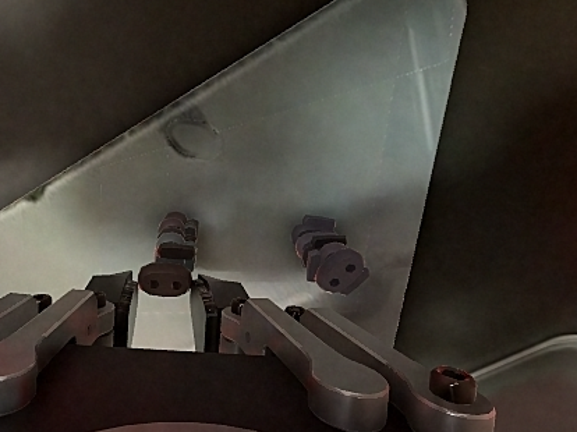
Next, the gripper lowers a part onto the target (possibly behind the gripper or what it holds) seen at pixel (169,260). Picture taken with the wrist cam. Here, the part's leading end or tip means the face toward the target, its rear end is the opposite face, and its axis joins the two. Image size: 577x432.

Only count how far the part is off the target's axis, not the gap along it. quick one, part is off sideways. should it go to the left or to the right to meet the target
to the right

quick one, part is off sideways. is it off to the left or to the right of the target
to the left
